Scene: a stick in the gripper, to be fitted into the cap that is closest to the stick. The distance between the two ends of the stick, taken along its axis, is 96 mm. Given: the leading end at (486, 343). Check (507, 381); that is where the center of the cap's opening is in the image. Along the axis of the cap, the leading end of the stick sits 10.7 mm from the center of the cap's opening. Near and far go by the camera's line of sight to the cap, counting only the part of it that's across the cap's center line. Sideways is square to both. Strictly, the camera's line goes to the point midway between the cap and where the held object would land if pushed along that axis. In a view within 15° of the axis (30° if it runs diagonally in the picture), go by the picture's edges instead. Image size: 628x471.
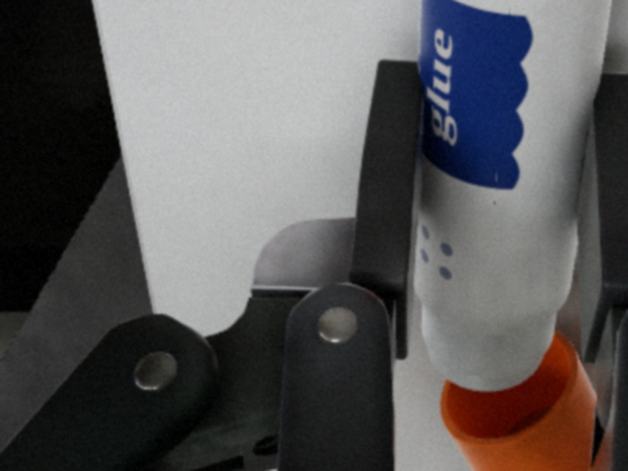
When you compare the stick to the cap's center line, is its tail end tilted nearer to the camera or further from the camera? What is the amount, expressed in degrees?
12° nearer

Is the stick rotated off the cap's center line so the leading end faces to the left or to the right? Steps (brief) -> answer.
Leading end at (486, 343)
50 mm back along its center line: (505, 119)
If it were straight, that would be at (370, 127)
The difference has a component of 120.2 px to the right
At about 6.53 px/mm, that's 120.2 / 6.53 = 18.4 mm
Its tail end leans asin(18.4 / 50) = 22° that way, so its leading end points to the left
Final answer: left
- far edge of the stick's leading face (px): (469, 301)
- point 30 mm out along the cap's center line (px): (446, 266)
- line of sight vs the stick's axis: 41°
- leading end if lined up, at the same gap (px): (487, 342)
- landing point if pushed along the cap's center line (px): (507, 381)
